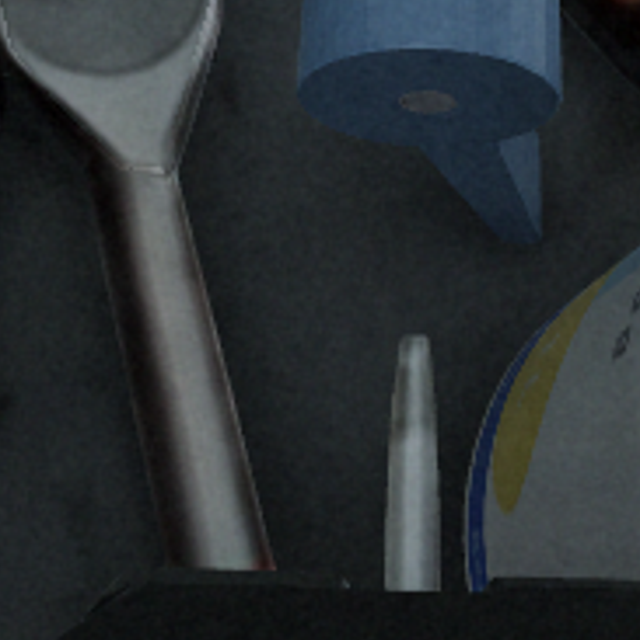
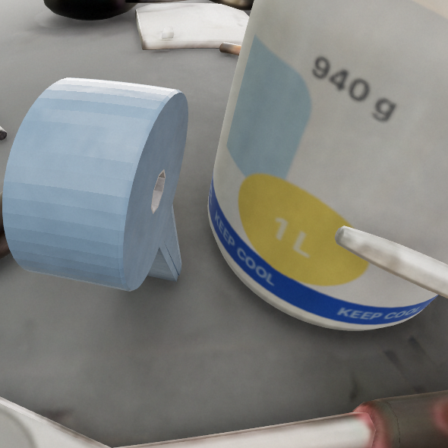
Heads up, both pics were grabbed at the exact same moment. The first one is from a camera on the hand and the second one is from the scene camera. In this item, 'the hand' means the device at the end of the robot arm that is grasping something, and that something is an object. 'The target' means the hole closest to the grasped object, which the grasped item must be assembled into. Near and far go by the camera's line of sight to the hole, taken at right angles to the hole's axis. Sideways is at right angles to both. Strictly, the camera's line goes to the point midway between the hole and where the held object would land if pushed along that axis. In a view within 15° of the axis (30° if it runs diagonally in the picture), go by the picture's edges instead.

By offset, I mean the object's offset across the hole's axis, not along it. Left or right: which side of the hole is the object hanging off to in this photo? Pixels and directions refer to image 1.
left

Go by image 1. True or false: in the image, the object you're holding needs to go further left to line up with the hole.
False

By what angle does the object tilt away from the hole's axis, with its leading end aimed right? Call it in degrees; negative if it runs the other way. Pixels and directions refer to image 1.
-1

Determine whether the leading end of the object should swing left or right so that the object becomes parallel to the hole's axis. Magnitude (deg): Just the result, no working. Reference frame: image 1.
right, 1°

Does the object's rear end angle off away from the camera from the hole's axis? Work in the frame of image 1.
yes

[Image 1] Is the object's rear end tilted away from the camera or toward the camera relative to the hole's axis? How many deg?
away, 9°

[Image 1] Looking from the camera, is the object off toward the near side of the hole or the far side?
Near side
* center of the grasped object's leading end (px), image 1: (414,334)
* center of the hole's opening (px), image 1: (427,102)
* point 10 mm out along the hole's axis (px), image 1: (425,166)
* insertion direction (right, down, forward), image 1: [0.05, -0.90, 0.44]
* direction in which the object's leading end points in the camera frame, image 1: [0.03, -0.96, 0.29]
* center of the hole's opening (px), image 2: (158,191)
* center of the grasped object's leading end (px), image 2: (338,233)
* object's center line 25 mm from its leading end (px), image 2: (437,278)
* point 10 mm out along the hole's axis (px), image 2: (209,202)
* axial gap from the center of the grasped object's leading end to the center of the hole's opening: 34.6 mm
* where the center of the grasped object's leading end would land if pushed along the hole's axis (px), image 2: (156,188)
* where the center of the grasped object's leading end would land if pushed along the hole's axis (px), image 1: (422,97)
